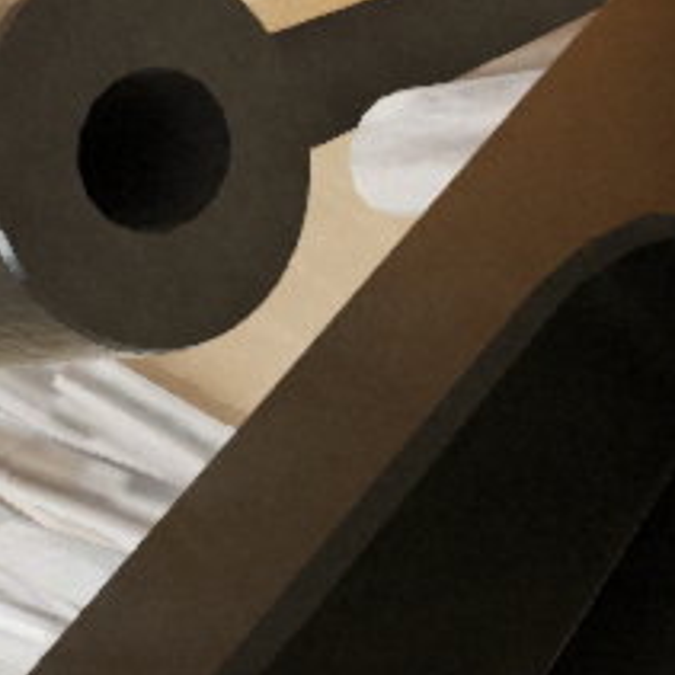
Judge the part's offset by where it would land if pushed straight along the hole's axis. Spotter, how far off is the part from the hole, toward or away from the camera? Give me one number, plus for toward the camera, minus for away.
-2.8 mm
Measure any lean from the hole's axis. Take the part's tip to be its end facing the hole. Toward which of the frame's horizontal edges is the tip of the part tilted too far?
Toward the top edge
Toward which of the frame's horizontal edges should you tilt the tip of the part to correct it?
Toward the bottom edge
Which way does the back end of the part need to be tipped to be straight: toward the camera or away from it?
The back end needs to be tipped away from the camera.
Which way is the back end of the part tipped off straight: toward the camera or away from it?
The back end is tipped toward the camera.
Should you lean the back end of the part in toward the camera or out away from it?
away
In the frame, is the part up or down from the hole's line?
It's down from the line in the frame.
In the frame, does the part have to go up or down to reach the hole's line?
It has to go up in the frame.
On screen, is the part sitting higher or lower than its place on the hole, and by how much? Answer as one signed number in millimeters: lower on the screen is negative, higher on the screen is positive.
-2.1 mm
